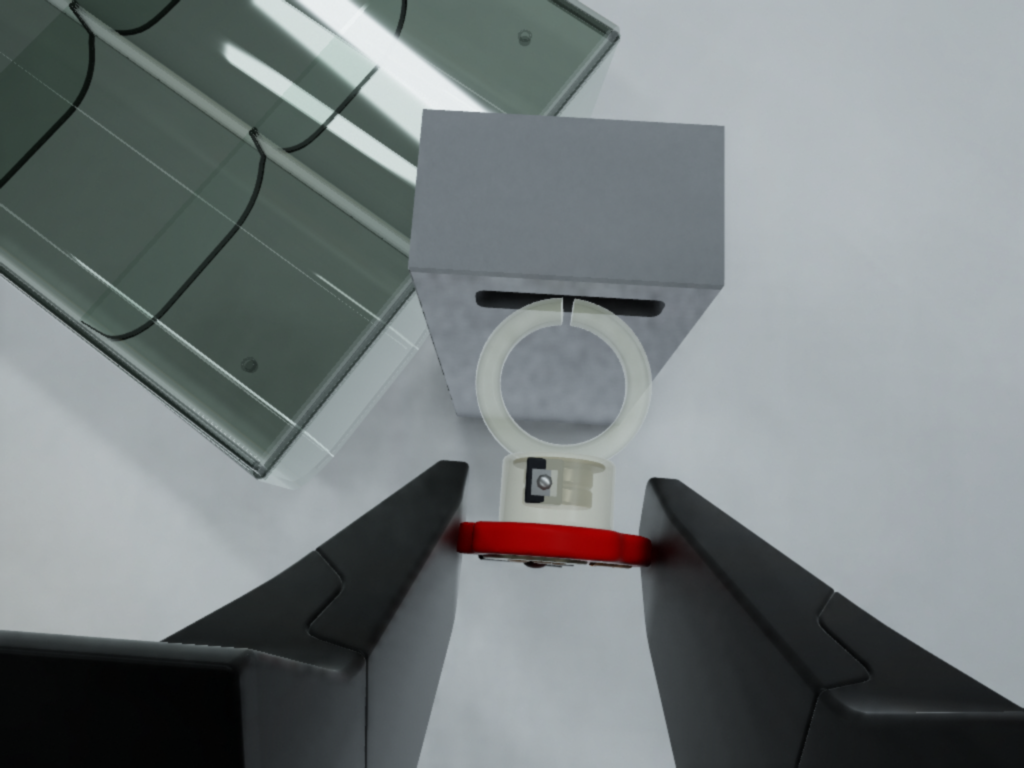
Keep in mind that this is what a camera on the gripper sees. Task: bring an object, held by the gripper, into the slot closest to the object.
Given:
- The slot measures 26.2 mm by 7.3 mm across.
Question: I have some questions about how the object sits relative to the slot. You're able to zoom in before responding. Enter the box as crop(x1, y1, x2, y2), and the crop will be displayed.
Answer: crop(400, 180, 860, 640)
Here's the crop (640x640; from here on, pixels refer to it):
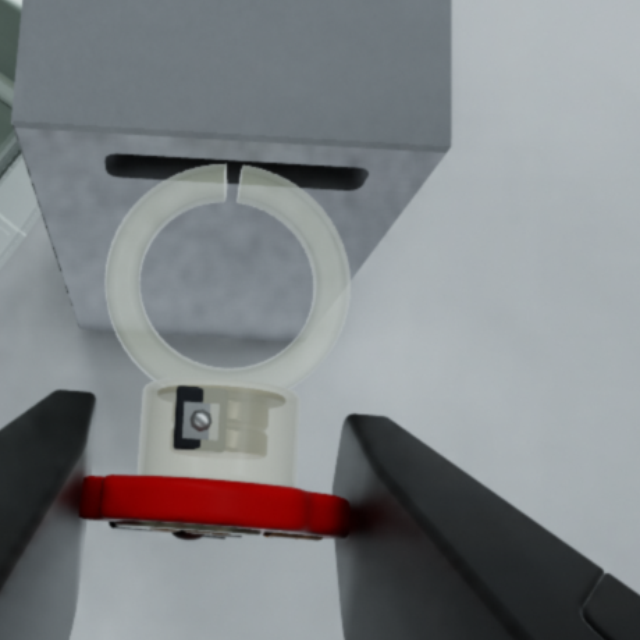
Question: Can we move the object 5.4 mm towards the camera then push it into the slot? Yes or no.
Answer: No. That move goes the wrong way. Shift the object 5.4 mm away from the camera. Then guide it straight in.
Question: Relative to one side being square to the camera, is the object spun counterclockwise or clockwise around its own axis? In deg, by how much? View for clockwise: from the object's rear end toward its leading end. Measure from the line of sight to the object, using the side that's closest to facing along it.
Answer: clockwise, 3°
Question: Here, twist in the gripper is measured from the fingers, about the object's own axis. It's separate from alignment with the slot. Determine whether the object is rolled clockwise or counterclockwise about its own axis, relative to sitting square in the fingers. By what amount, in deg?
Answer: counterclockwise, 1°
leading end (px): (233, 167)
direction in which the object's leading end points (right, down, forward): [0.07, -0.97, 0.23]
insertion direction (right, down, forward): [0.06, -0.97, 0.23]
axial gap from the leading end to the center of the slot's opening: 1.4 mm
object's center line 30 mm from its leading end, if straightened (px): (218, 484)
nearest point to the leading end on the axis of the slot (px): (234, 185)
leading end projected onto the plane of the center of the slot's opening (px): (234, 154)
